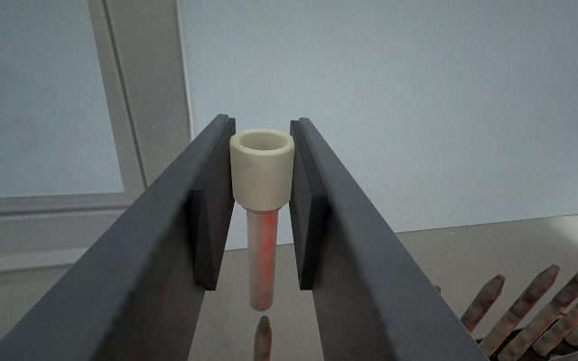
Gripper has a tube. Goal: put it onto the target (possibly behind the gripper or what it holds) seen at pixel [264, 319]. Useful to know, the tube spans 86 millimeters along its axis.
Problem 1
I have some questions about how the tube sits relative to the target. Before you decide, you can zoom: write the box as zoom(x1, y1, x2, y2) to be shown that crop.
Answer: zoom(210, 250, 310, 350)
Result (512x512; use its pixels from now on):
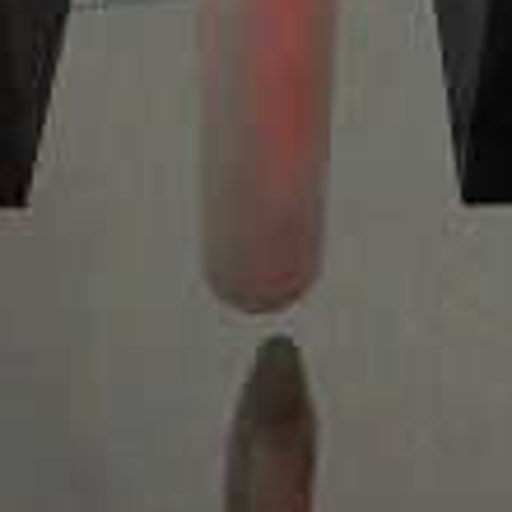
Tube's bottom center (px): (263, 253)
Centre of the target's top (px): (278, 355)
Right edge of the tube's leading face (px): (325, 254)
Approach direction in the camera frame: [-0.09, 0.88, 0.47]
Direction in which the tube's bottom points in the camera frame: [-0.07, 0.85, 0.52]
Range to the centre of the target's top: 13.3 cm
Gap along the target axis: 1.7 mm
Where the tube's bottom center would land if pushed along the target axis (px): (262, 265)
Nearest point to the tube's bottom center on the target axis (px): (279, 343)

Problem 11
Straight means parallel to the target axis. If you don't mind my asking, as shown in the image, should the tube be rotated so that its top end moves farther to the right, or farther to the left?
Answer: Its top end should move 2° farther to the right.

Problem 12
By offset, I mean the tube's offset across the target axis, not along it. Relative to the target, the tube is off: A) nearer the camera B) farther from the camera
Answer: B

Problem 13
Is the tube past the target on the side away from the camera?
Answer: Yes

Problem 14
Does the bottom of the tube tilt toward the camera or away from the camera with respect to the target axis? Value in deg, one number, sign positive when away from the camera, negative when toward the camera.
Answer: 3

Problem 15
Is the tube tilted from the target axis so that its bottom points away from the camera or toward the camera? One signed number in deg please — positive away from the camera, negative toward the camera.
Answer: 3
